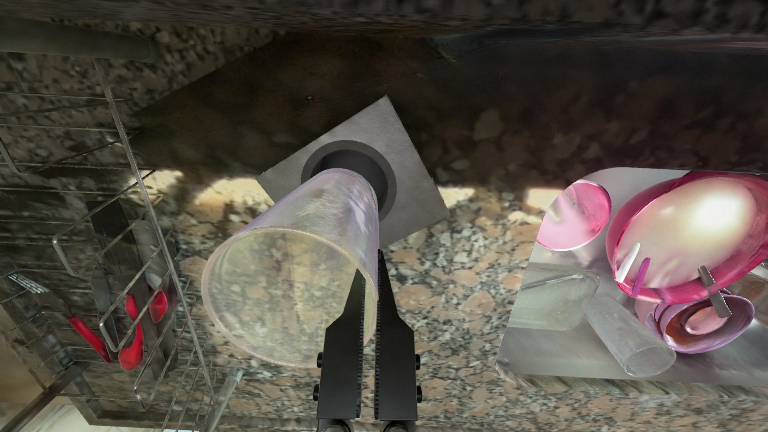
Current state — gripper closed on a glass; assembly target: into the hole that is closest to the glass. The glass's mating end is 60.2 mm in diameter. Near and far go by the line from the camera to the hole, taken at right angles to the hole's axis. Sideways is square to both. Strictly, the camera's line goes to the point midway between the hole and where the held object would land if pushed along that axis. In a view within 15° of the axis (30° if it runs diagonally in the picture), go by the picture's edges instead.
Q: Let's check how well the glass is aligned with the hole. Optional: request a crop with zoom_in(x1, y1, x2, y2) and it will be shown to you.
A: zoom_in(200, 130, 460, 390)
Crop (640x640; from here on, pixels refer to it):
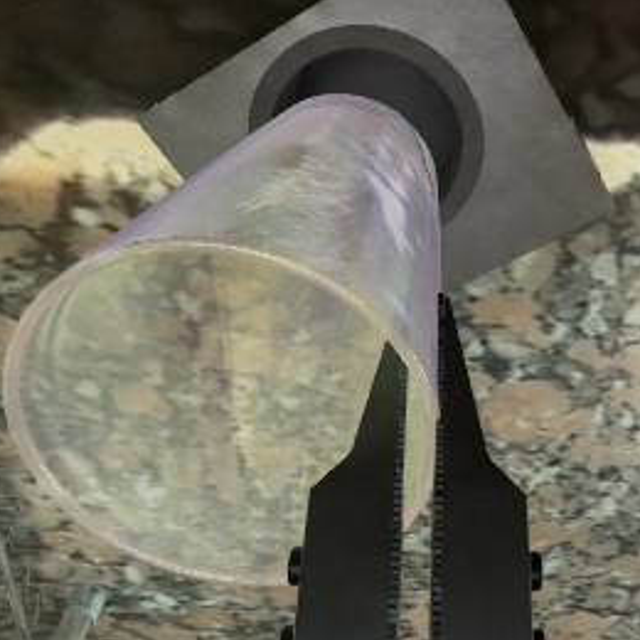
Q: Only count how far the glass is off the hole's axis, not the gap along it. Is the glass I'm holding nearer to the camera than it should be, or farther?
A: It's farther than it should be.
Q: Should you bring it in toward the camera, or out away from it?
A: In toward the camera
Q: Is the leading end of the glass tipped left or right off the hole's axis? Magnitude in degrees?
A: Right, 1.3°
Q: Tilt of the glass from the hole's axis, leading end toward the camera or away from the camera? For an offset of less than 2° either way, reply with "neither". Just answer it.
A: neither
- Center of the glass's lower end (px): (347, 180)
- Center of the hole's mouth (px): (366, 145)
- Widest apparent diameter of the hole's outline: 196 px
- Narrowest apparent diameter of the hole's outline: 180 px
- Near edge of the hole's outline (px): (402, 56)
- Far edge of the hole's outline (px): (333, 223)
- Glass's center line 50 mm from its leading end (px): (310, 257)
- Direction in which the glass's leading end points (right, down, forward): [0.03, -0.40, 0.91]
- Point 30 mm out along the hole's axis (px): (351, 181)
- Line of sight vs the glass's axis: 23.8°
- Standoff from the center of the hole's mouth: 13.9 mm
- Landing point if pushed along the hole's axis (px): (354, 164)
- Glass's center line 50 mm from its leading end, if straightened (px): (313, 262)
